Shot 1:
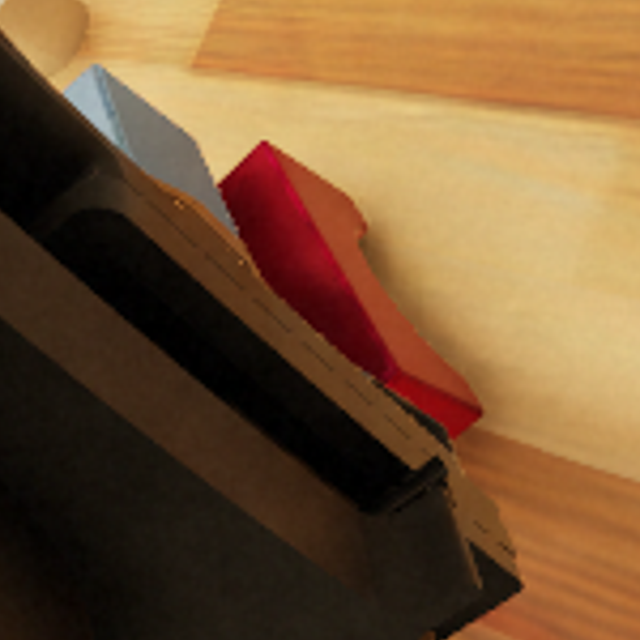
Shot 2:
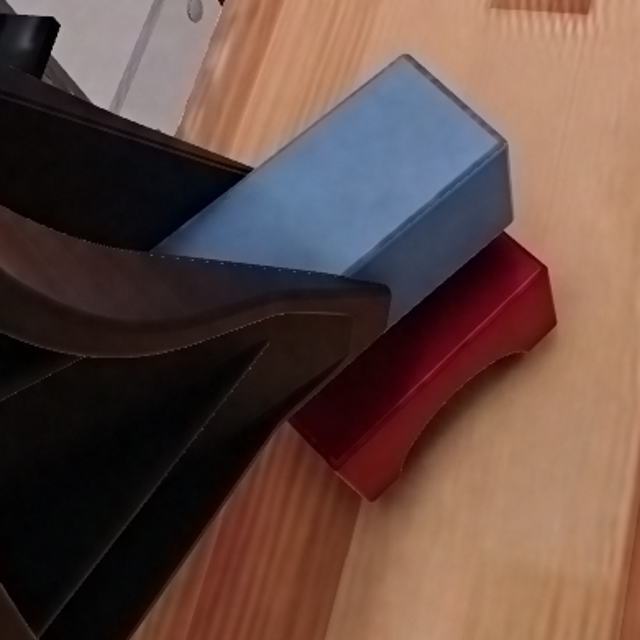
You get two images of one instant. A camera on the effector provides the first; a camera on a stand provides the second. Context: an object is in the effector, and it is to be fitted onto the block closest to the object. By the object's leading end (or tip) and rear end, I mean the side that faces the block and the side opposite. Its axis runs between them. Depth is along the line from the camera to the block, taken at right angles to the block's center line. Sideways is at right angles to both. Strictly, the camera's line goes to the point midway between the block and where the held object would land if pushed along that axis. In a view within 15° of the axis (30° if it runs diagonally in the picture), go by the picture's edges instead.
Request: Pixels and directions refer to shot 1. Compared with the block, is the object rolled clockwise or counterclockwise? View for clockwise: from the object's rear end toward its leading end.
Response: Clockwise

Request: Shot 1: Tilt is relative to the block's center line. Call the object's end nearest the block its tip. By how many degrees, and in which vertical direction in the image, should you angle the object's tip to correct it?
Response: 4° up

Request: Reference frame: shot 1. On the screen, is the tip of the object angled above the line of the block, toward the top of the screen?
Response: No

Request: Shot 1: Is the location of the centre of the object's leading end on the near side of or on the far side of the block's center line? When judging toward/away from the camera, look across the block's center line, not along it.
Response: Far side

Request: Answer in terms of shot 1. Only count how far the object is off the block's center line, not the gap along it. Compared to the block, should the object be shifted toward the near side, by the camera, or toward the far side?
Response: Toward the near side, 3.4 mm.

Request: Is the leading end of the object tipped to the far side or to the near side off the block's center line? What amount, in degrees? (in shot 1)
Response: 0°

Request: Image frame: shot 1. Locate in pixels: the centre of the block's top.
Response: [263, 296]

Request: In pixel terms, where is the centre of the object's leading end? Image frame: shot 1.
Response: [186, 299]

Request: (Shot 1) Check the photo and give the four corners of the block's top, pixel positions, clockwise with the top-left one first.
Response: [156, 236], [262, 133], [401, 371], [264, 484]

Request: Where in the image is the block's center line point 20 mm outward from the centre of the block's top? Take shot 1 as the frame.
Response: [186, 256]

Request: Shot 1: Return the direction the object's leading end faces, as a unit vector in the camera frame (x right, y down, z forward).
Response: [0.60, 0.49, 0.63]

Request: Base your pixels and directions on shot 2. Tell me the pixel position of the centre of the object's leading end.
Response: [358, 272]

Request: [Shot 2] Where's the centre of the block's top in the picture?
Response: [397, 320]

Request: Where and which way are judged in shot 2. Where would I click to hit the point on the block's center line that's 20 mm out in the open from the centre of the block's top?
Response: [372, 276]

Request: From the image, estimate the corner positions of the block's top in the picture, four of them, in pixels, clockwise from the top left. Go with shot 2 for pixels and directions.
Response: [243, 375], [453, 185], [551, 266], [333, 472]

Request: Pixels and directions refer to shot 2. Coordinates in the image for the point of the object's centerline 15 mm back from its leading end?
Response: [341, 236]

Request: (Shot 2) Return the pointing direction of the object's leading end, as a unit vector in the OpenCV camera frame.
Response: [0.07, 0.36, 0.93]

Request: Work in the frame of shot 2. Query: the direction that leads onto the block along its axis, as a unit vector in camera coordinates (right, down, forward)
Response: [0.13, 0.38, 0.91]

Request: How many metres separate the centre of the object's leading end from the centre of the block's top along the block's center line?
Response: 0.0128 m

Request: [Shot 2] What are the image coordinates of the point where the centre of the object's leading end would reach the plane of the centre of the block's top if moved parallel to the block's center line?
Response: [374, 300]

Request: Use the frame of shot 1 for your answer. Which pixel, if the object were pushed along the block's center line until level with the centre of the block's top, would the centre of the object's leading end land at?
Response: [235, 322]

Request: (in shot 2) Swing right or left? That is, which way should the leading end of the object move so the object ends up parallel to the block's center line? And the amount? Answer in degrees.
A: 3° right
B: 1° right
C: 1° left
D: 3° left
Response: A

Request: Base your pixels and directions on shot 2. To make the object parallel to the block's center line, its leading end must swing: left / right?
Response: Right

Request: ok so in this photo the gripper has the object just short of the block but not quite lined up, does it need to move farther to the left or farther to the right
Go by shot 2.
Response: farther to the right

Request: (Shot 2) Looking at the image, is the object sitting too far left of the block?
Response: Yes

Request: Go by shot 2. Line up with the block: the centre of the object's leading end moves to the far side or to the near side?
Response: Near side

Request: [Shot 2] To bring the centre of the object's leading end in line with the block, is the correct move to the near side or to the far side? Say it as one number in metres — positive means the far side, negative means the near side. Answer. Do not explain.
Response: -0.0069
